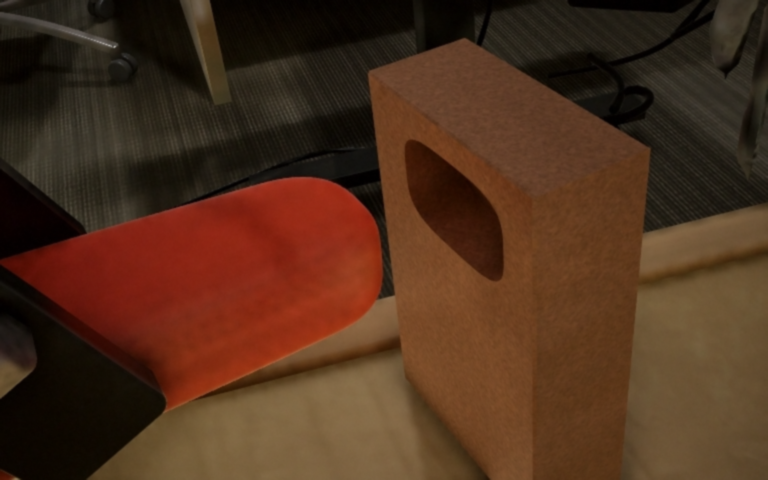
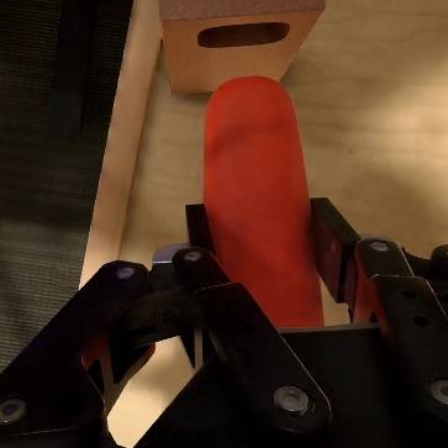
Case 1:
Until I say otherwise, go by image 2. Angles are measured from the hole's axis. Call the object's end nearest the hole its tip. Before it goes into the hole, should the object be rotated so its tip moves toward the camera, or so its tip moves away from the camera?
It should be rotated so its tip moves toward the camera.

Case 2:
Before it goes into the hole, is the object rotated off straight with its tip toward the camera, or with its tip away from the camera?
It's rotated with its tip away from the camera.

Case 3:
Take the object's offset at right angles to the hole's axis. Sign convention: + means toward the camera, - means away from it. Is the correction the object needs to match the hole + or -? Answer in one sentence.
The correction is -.
